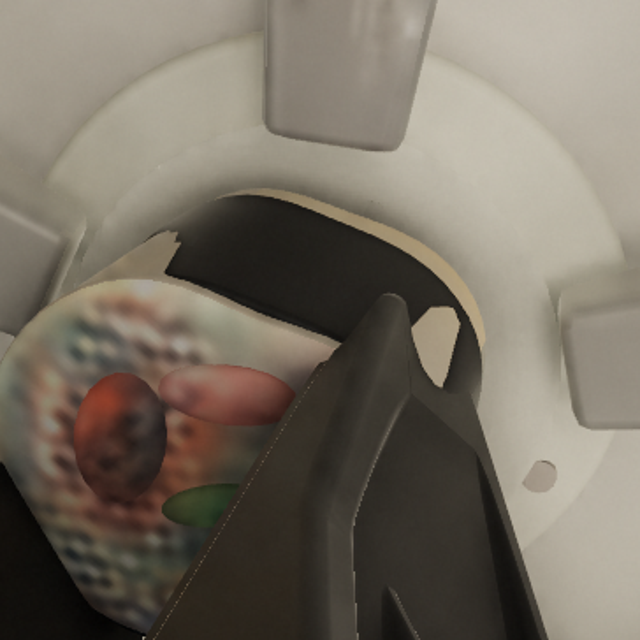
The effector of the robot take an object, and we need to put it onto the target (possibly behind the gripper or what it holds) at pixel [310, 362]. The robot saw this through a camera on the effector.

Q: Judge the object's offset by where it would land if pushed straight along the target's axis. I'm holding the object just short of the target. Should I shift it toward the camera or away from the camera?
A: I should shift it away from the camera.
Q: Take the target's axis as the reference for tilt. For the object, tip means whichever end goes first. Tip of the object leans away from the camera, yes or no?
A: No
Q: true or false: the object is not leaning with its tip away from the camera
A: true
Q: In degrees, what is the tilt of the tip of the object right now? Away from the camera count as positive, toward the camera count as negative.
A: -7°
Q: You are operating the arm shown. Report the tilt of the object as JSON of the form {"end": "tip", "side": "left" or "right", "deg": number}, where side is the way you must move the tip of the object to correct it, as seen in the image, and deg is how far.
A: {"end": "tip", "side": "left", "deg": 3}
